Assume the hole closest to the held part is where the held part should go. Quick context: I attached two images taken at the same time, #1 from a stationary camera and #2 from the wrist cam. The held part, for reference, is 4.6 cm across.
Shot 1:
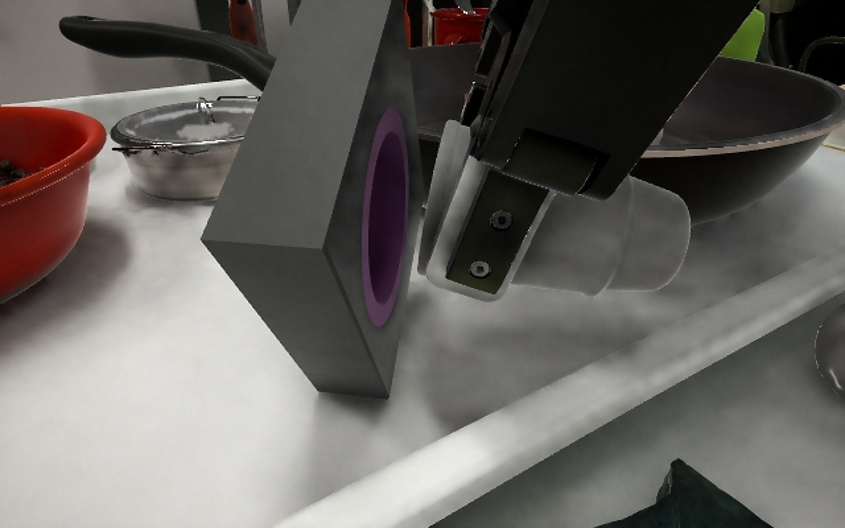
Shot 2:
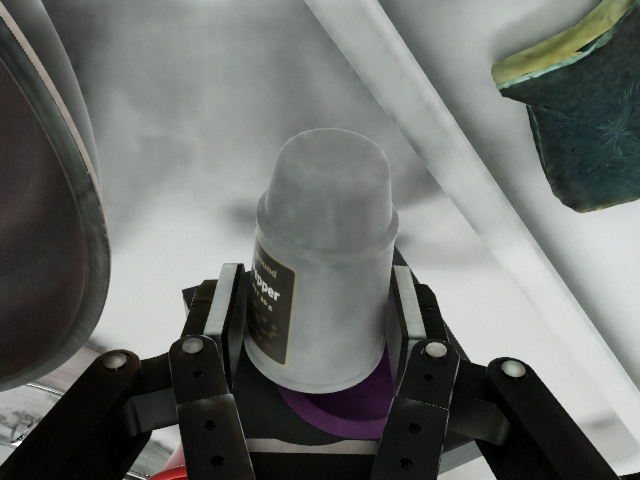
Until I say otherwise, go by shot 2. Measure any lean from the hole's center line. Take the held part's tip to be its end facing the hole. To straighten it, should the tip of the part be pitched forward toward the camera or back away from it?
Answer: The tip should be pitched back away from the camera.
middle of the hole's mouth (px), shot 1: (389, 219)
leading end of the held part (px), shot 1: (433, 198)
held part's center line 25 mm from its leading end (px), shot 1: (516, 214)
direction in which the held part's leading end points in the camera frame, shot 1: [-0.98, -0.20, 0.05]
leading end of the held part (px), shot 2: (314, 334)
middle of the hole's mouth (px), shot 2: (356, 354)
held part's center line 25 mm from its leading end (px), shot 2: (320, 280)
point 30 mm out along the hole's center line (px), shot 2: (368, 303)
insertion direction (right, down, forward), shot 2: [-0.07, 0.66, 0.75]
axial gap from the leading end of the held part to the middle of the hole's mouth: 10.0 mm
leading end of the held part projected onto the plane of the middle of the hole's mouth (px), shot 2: (312, 350)
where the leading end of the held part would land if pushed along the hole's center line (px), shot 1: (400, 196)
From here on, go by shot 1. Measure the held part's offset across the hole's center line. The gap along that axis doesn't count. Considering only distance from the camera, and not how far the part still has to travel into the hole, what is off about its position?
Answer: It is too far from the camera
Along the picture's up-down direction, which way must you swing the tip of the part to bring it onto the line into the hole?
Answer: Downward
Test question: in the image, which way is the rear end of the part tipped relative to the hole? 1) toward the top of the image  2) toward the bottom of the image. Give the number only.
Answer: 2
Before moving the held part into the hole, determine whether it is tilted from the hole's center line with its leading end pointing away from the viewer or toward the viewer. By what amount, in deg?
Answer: 4° toward
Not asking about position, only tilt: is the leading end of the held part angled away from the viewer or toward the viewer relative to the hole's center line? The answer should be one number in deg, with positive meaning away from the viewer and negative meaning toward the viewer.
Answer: -4
